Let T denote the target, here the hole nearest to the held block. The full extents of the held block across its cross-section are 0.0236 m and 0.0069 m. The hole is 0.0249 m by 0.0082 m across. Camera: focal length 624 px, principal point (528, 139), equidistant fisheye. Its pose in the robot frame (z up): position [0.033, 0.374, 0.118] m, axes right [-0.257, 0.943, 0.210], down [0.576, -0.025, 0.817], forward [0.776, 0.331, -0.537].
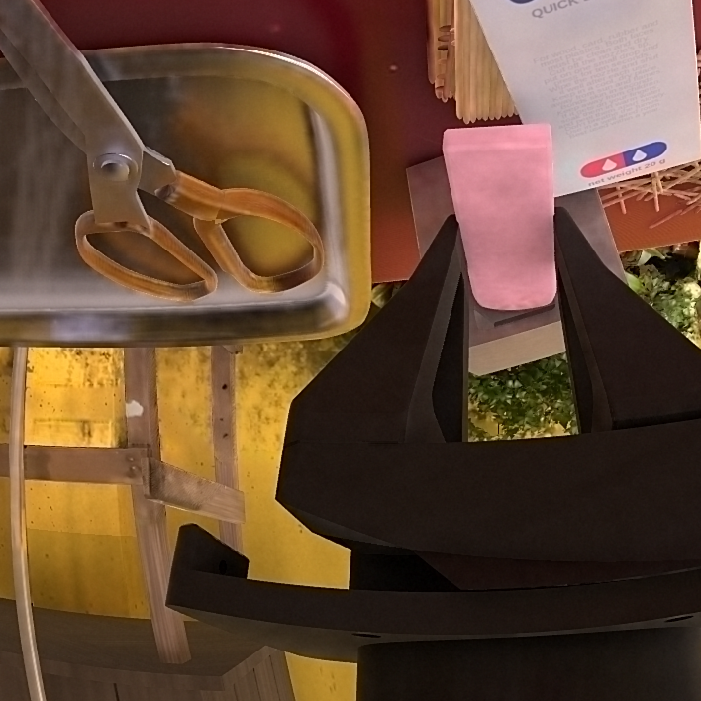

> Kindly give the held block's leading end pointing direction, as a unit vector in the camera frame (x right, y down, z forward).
[0.05, 0.73, 0.68]

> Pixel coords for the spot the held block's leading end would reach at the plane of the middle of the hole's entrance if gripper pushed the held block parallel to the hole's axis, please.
(520, 305)

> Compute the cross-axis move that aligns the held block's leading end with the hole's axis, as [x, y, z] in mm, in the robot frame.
[1.0, -1.7, 0.2]

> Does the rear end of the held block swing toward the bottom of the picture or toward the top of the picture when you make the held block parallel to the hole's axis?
down

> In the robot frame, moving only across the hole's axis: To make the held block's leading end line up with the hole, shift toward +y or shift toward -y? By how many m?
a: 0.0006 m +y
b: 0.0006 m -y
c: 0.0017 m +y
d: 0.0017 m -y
d

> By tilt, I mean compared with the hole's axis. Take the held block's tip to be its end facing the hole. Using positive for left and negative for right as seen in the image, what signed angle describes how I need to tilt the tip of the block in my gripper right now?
-10°

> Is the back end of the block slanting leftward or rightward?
It slants rightward.

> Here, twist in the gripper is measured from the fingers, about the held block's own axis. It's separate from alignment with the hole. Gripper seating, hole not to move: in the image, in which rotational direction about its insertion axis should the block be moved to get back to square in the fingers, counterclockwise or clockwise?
Counterclockwise

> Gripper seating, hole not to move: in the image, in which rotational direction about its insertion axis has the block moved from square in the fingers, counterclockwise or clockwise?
Clockwise

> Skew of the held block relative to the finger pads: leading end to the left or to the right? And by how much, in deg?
0 degrees

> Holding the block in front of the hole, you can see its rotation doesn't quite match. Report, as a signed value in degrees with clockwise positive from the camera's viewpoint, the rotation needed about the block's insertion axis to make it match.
-9 degrees

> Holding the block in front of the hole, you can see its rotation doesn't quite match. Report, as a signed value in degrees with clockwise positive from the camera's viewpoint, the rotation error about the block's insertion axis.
+9 degrees

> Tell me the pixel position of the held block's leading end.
(516, 301)

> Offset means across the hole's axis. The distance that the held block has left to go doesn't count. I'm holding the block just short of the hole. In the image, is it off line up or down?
up

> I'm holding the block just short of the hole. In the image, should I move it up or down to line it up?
down

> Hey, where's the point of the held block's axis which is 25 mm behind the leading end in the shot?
(510, 251)

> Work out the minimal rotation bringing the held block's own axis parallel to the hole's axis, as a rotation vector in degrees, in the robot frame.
[-7, 12, 14]

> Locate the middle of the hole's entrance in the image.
(514, 307)

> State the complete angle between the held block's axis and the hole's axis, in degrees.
20 degrees
